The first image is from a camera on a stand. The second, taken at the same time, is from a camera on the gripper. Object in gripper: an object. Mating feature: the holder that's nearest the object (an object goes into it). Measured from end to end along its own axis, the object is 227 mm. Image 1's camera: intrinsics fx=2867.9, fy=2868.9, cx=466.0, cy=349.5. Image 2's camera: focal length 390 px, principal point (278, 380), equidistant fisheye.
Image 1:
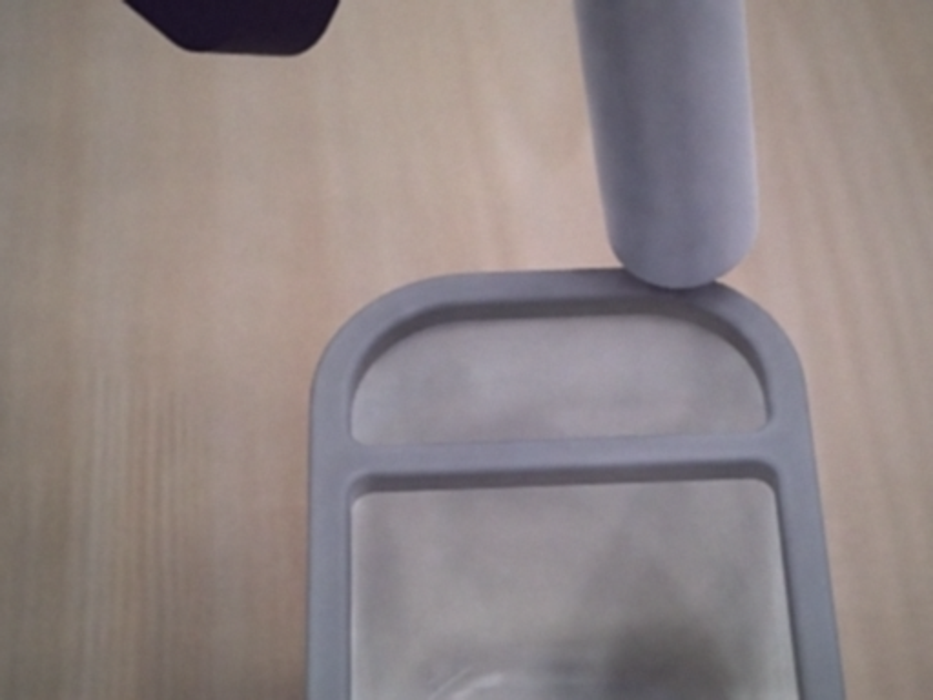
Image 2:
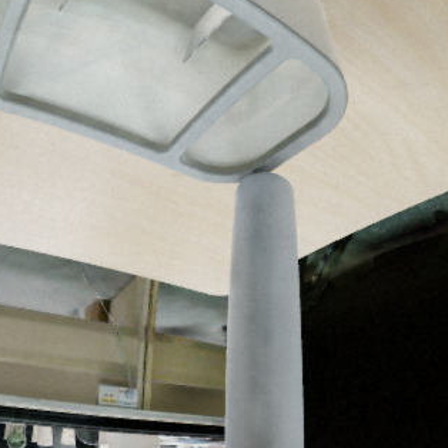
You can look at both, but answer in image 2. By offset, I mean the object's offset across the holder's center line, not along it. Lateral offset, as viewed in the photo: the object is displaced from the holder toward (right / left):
Right
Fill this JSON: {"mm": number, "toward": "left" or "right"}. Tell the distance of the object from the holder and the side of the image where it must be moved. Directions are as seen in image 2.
{"mm": 3.7, "toward": "left"}
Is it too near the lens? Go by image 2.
No
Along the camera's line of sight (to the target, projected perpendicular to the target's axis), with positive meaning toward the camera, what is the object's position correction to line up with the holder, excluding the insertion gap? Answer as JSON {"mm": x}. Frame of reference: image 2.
{"mm": 31.1}
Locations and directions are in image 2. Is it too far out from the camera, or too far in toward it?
Too far out from the camera, 31.1 mm.
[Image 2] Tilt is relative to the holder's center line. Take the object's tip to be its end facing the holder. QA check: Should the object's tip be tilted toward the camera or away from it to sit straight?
The tip should be tilted 7° toward the camera.
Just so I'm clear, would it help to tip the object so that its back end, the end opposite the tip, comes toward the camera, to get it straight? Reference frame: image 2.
No
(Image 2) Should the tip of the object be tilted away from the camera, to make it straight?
No
